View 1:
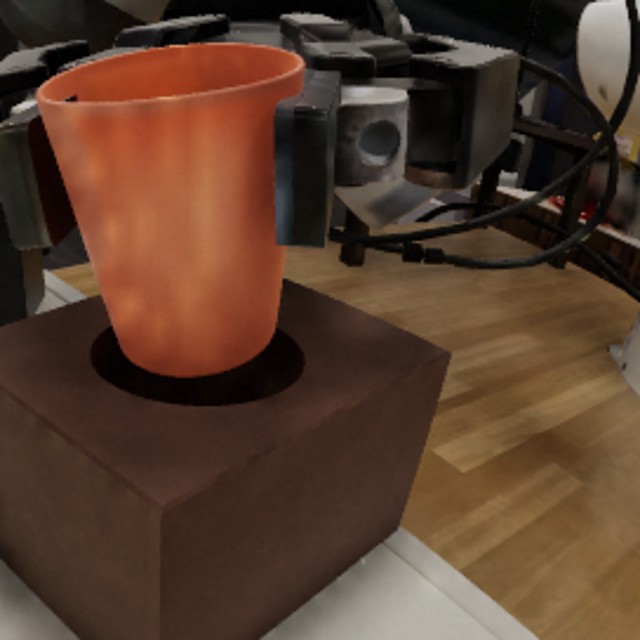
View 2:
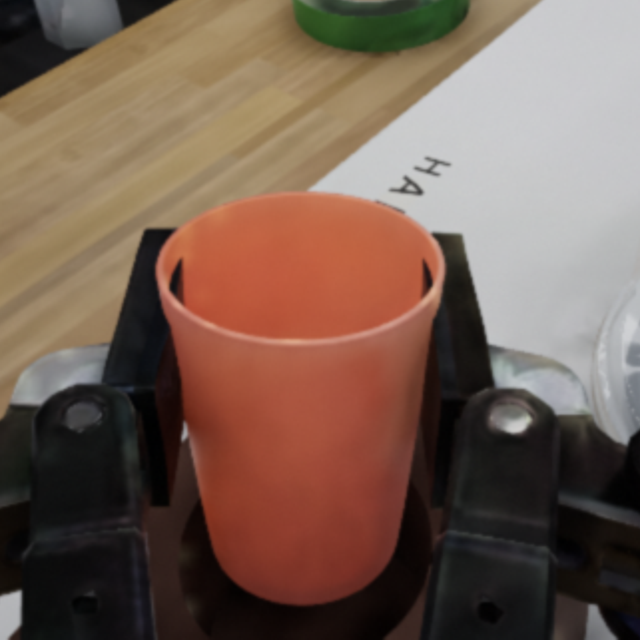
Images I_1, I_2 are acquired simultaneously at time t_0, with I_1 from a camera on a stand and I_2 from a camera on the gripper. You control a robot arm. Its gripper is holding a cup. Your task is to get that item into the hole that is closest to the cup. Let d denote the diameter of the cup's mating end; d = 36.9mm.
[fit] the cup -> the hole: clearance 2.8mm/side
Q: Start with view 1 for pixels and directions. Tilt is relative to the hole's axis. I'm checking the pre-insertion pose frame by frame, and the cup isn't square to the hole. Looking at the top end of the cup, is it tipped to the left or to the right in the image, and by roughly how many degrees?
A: To the left, about 7°
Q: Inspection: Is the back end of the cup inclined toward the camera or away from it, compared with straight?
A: The back end is inclined 11° toward the camera.
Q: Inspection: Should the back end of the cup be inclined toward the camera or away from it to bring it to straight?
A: The back end should be inclined 11° away from the camera.
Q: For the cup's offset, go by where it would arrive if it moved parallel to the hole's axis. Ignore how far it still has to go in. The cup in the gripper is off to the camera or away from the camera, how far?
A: Away from the camera, 0.9 mm.
